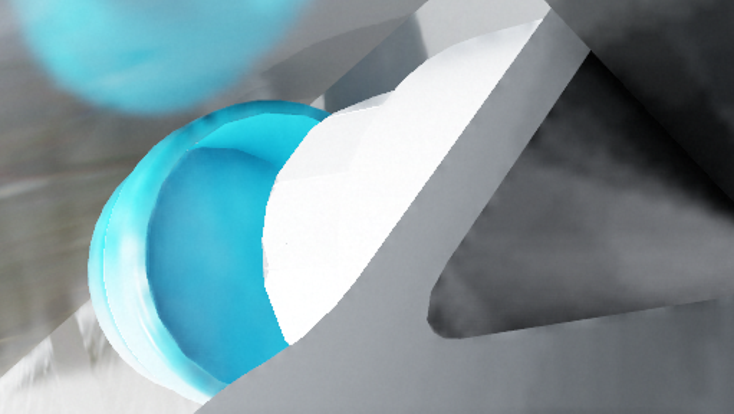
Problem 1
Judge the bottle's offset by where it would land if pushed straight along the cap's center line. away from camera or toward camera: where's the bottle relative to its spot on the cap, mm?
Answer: toward camera, 1 mm
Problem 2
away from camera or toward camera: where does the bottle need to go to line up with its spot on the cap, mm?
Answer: away from camera, 1 mm
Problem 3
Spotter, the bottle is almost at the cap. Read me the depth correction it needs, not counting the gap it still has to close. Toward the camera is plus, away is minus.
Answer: -1 mm
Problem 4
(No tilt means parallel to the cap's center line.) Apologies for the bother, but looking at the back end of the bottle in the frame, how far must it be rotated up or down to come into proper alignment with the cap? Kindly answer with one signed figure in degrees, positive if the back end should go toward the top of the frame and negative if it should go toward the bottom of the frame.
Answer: +3°
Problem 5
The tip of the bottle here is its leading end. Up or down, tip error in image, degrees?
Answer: Up 3°
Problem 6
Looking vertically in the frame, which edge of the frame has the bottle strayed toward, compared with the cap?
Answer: The bottom edge
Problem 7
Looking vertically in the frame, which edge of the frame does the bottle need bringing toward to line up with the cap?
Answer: The top edge
